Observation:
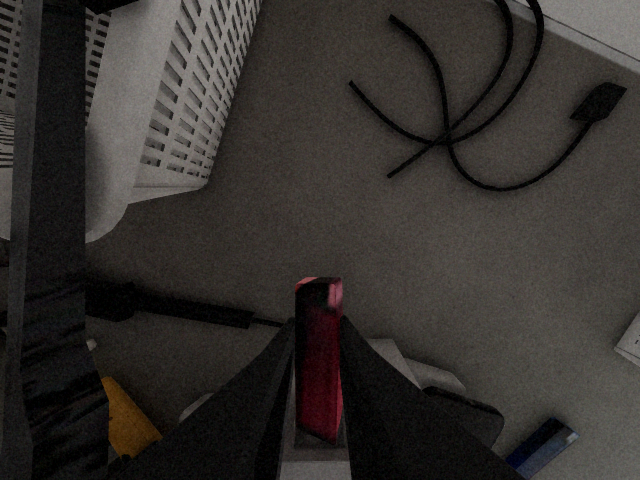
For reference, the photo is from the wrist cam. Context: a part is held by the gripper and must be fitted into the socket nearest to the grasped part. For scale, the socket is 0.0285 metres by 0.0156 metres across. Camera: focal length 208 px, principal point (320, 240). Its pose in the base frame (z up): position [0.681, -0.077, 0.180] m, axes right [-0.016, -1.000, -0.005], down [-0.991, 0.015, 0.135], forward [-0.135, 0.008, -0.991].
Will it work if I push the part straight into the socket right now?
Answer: No. Twist the part 24 degrees counterclockwise, as seen from its back end. Then slide it straight in.
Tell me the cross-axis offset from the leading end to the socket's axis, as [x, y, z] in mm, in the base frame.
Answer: [0.0, 0.0, -2.0]
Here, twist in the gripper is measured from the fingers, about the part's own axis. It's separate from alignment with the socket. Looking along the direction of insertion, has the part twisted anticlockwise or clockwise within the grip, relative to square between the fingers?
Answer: clockwise
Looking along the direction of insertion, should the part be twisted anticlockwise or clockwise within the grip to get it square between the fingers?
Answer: anticlockwise
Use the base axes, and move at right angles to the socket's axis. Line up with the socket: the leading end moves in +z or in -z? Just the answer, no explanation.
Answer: -z
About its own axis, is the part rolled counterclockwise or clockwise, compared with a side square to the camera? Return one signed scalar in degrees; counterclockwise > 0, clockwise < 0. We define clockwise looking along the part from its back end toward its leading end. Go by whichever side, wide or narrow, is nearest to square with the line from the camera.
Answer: -25
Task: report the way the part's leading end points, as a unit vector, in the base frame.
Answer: [-1.00, 0.01, 0.00]
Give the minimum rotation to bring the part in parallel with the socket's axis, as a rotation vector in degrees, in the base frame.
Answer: [0, 0, 0]
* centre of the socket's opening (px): (319, 432)
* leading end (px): (318, 428)
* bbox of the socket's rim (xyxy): [290, 418, 347, 449]
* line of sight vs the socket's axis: 39 degrees
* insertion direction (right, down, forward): [0.02, 0.99, 0.13]
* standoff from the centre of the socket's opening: 5 mm
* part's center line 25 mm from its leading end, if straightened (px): (318, 386)
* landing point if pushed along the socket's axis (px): (319, 436)
